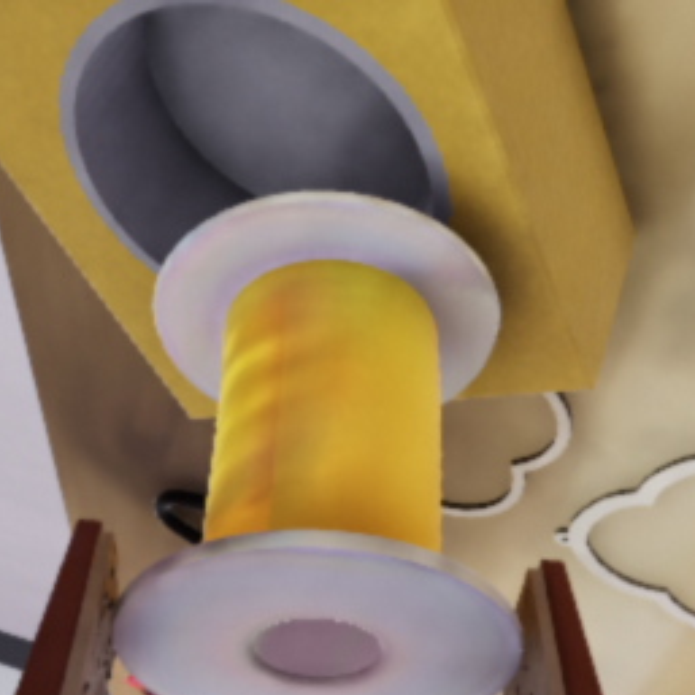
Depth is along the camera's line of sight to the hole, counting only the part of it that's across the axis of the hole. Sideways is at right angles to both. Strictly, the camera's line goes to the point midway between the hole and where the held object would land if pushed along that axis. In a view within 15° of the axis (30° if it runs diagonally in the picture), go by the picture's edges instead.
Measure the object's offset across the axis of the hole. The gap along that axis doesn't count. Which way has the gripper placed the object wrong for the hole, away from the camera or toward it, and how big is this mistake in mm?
Away from the camera, 5.6 mm.
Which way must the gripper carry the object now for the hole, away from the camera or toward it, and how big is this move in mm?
Toward the camera, 5.6 mm.
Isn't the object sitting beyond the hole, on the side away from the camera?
Yes
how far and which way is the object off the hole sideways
22.6 mm right
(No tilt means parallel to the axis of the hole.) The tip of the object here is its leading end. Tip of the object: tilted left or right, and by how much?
Left by 15°
